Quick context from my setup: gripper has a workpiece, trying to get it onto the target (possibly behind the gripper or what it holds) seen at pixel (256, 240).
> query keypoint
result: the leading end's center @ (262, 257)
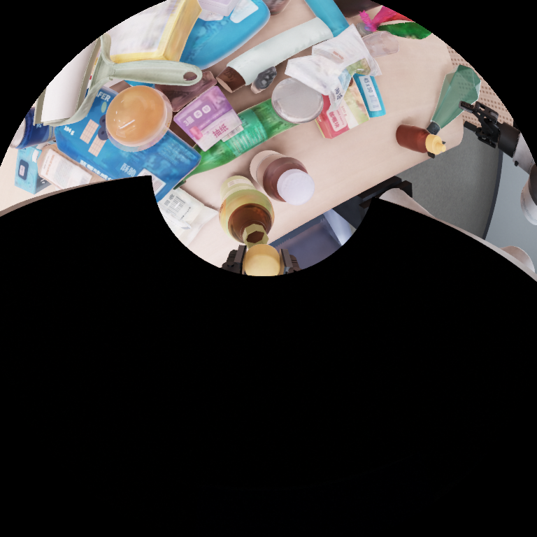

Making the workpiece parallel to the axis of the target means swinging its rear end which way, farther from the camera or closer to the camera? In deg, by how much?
Farther, 4°
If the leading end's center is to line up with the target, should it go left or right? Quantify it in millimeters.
Right, 0.6 mm
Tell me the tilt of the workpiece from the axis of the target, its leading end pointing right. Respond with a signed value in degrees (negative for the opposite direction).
13
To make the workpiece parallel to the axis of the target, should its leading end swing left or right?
Left
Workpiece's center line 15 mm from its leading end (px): (262, 268)
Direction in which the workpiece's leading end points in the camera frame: [-0.01, -0.63, 0.78]
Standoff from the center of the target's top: 27.8 mm
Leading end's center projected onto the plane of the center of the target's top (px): (256, 241)
